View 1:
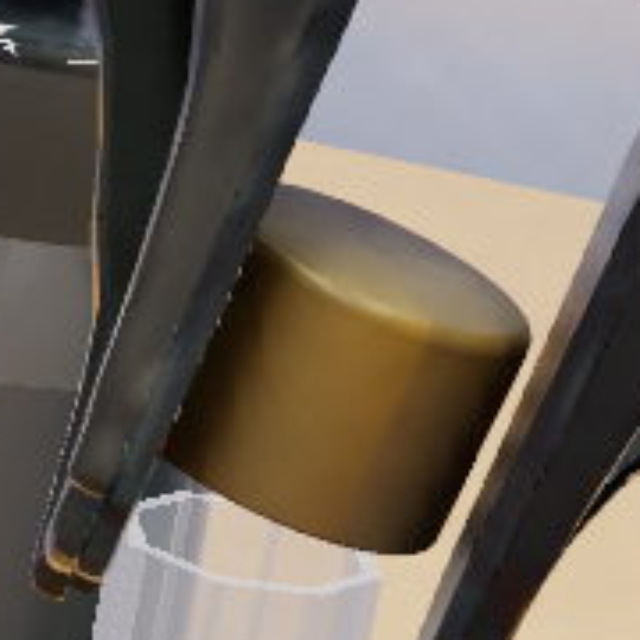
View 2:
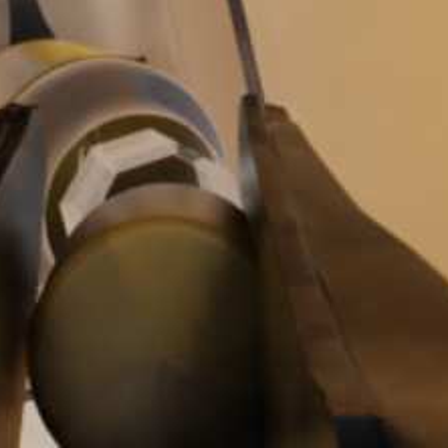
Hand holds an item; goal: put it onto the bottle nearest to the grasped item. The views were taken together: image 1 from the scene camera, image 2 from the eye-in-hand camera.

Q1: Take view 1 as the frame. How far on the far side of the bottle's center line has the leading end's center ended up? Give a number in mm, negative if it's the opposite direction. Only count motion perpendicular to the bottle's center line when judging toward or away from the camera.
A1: +6.9
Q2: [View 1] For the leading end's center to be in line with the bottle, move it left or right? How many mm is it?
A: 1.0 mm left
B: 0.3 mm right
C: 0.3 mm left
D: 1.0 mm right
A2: A
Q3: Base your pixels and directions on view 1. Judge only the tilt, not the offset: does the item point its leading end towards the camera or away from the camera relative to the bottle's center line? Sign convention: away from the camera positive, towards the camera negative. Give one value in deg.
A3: -2
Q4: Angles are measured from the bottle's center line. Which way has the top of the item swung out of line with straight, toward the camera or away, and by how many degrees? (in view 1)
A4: Away from the camera, 2°
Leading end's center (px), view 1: x=277, y=471
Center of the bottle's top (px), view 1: x=249, y=542
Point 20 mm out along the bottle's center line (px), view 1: x=299, y=297
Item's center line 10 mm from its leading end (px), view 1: x=330, y=358
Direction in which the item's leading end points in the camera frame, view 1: [-0.43, 0.86, 0.27]
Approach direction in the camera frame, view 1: [-0.21, 0.92, 0.32]
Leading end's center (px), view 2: x=166, y=302
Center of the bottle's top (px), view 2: x=165, y=233
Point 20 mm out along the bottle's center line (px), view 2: x=205, y=269
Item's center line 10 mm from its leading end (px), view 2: x=164, y=329
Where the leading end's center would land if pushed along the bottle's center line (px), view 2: x=159, y=294
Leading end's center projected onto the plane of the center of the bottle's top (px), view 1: x=268, y=516
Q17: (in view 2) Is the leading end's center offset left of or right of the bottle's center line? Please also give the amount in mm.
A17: 0.6 mm left
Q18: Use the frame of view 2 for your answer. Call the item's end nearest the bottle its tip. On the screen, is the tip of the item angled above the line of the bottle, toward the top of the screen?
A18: Yes
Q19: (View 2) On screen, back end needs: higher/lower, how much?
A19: Higher, 2°
